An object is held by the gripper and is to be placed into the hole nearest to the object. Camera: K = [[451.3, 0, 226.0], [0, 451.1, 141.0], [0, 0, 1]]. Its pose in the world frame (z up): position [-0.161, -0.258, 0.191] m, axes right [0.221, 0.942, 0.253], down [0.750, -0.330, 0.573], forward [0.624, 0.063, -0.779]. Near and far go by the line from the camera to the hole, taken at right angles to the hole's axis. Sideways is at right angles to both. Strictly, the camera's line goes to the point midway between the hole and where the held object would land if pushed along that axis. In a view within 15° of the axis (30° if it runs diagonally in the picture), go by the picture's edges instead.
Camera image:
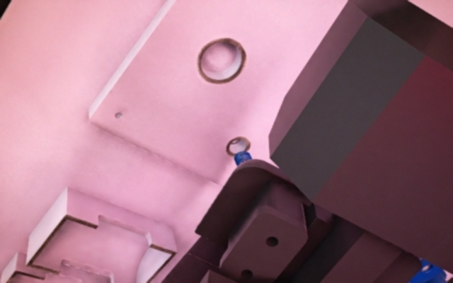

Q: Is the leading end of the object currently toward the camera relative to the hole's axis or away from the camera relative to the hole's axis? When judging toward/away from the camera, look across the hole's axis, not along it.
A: toward
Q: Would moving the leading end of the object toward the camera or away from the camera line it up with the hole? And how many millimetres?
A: away, 3.7 mm
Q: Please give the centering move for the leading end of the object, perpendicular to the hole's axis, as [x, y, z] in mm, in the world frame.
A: [3.6, 0.9, 0.0]
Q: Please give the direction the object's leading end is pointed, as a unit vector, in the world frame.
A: [0.01, 0.01, -1.00]
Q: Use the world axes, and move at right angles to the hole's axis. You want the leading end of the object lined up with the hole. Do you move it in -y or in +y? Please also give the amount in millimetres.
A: +y, 0.9 mm
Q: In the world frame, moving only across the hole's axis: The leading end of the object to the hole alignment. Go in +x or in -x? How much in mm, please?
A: +x, 3.6 mm
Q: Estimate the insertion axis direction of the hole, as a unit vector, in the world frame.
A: [0.00, 0.00, -1.00]
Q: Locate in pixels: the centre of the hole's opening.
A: (238, 146)
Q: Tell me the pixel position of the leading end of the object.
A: (242, 157)
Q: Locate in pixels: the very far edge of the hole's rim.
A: (241, 153)
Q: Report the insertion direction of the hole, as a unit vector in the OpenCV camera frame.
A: [-0.25, -0.57, 0.78]
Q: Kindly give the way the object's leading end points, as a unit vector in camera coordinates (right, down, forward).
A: [-0.24, -0.57, 0.78]
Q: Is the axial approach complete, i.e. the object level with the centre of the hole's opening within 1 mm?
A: no
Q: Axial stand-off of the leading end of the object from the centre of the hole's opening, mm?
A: 12.5 mm
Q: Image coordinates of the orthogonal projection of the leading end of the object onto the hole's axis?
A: (245, 161)
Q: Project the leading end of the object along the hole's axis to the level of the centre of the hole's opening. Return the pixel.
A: (235, 142)
